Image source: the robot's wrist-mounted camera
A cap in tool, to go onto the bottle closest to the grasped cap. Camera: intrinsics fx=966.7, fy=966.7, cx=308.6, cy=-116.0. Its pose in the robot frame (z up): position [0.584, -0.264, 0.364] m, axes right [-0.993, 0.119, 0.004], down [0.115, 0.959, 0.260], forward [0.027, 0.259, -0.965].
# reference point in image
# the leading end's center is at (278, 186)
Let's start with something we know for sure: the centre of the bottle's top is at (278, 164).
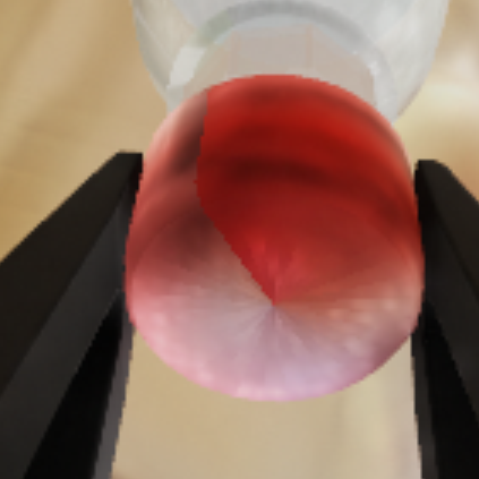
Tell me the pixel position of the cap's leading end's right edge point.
(415, 191)
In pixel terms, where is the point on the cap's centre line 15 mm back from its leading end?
(275, 287)
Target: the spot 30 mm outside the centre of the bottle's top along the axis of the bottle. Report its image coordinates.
(269, 336)
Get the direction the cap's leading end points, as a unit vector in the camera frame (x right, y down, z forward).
[-0.01, -0.42, 0.91]
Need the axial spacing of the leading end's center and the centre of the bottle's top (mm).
5.2 mm
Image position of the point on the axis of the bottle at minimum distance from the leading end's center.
(276, 188)
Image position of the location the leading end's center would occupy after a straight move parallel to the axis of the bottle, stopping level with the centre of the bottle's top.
(279, 162)
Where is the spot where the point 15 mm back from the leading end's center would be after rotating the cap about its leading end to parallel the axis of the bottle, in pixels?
(274, 267)
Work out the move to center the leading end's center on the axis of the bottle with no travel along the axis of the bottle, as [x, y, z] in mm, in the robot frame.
[0.2, 0.2, 0.0]
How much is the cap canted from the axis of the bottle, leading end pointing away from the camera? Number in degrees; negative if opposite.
-10
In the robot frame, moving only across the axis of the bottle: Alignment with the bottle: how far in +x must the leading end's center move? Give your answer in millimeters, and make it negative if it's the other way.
0.2
